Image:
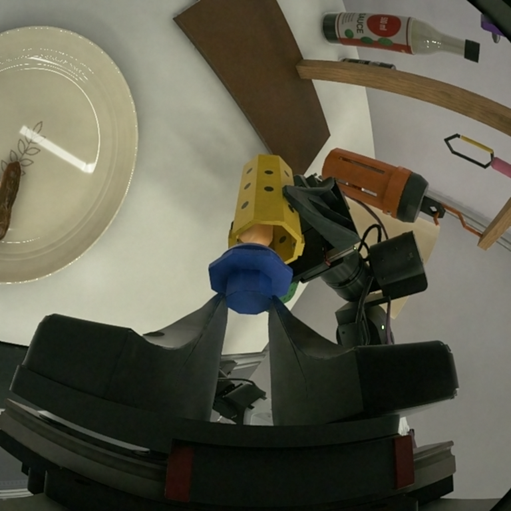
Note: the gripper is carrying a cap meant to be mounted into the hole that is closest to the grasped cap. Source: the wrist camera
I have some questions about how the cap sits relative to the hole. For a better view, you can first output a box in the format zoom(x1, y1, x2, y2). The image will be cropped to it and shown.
zoom(180, 170, 320, 310)
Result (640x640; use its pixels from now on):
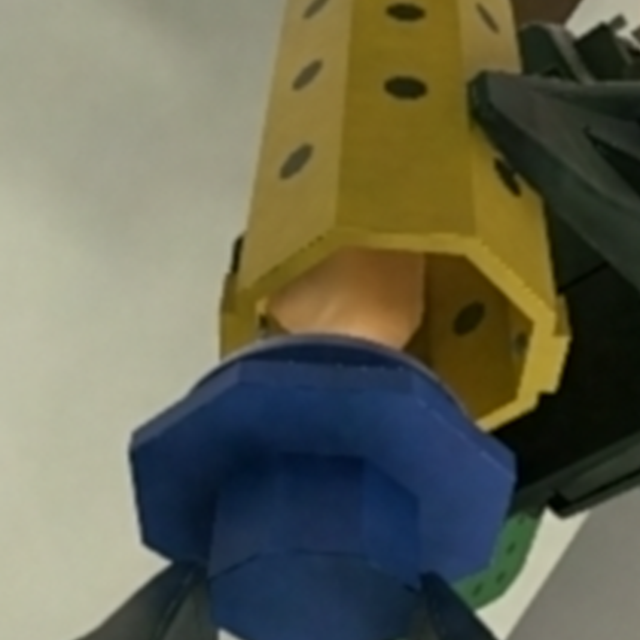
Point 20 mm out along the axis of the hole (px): [389, 457]

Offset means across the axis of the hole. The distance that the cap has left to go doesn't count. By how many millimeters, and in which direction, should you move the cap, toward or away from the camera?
6 mm away from the camera

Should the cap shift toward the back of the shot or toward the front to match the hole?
Toward the back

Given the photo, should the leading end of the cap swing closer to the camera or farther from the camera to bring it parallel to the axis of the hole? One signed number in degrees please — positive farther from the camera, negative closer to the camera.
0

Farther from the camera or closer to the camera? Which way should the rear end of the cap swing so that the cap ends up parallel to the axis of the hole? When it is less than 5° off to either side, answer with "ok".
ok

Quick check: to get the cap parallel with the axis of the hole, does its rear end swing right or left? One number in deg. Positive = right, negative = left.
0
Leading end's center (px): [324, 424]
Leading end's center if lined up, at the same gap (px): [389, 454]
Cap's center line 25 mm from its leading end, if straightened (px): [313, 582]

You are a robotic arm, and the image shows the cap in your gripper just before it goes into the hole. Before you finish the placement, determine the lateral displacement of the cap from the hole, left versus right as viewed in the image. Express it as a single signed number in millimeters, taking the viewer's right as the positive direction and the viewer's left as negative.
-9 mm

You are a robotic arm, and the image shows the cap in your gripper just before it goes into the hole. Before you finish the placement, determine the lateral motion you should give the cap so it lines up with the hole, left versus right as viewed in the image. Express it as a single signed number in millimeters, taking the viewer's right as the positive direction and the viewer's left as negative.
+9 mm
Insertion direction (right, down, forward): [0.04, -0.73, 0.68]
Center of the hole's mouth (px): [391, 353]
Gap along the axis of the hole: 20 mm
